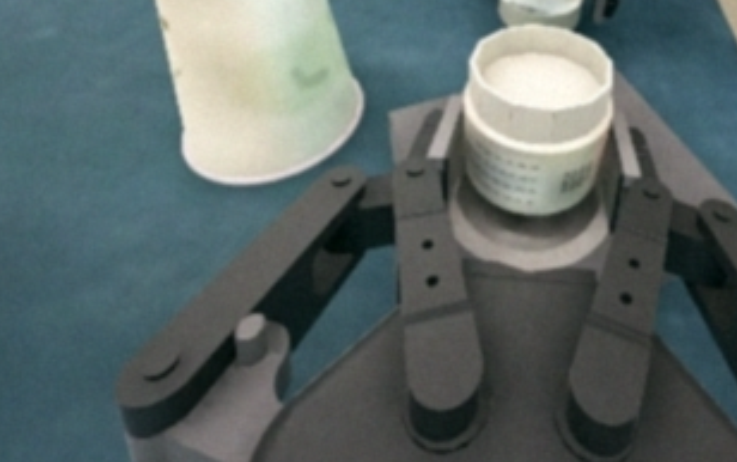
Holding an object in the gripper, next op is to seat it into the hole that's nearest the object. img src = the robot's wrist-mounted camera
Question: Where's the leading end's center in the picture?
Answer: [531, 159]
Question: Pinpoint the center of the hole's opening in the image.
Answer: [529, 177]
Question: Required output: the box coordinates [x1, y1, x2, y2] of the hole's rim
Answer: [454, 121, 601, 250]
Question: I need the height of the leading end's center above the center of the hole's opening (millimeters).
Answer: 2.9 mm
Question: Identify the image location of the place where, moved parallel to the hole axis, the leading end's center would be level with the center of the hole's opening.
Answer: [531, 164]
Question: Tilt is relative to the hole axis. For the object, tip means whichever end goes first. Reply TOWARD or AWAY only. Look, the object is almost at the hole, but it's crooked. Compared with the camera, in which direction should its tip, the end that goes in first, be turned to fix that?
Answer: AWAY
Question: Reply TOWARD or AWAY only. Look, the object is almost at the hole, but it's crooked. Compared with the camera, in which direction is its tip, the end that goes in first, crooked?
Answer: TOWARD
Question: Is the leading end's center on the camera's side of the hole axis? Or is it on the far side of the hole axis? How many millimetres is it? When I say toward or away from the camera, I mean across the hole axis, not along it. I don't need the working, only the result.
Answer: far side, 5.6 mm
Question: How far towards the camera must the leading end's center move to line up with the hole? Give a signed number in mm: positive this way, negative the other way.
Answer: +5.6
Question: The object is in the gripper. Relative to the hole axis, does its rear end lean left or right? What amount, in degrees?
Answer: left, 0.7 deg
